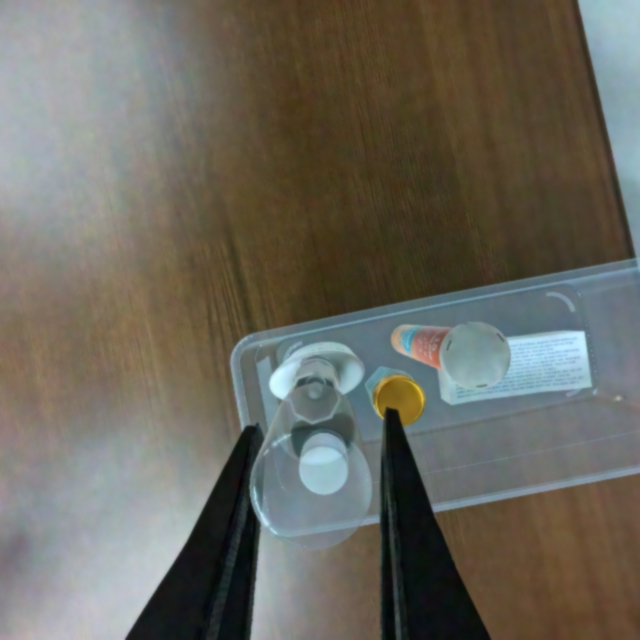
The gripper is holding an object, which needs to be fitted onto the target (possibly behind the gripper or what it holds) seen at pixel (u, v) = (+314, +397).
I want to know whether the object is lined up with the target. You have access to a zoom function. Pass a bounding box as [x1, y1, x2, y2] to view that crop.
[240, 300, 460, 520]
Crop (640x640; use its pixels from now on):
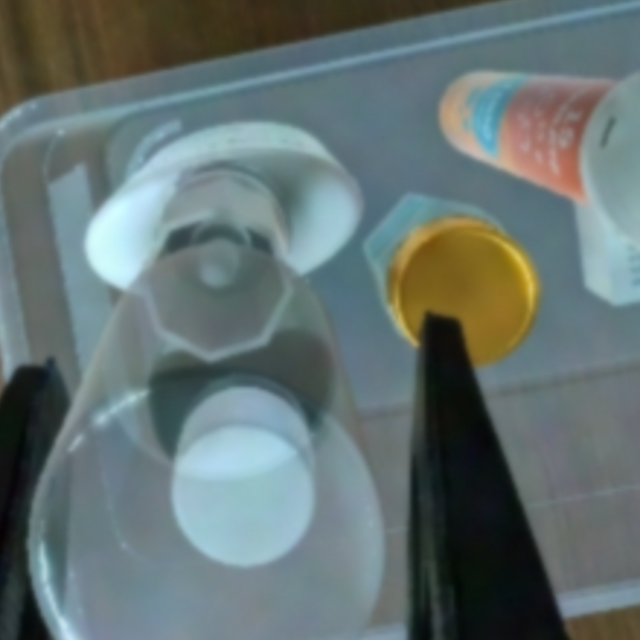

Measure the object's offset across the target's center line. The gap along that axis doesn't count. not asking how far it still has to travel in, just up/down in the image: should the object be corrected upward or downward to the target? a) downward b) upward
b

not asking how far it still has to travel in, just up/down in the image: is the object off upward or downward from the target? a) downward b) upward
a

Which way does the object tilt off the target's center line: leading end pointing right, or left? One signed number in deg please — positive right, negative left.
0
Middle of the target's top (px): (215, 283)
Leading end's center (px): (220, 361)
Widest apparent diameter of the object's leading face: 238 px
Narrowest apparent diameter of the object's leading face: 235 px
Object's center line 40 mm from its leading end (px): (209, 513)
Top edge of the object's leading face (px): (220, 242)
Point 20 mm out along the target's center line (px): (210, 318)

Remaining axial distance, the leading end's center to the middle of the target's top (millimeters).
Can't tell exactly from nearly end-on: probably 25 to 42 mm. A look from the side would settle it.
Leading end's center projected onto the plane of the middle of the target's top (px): (225, 301)
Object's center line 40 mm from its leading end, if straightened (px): (207, 513)
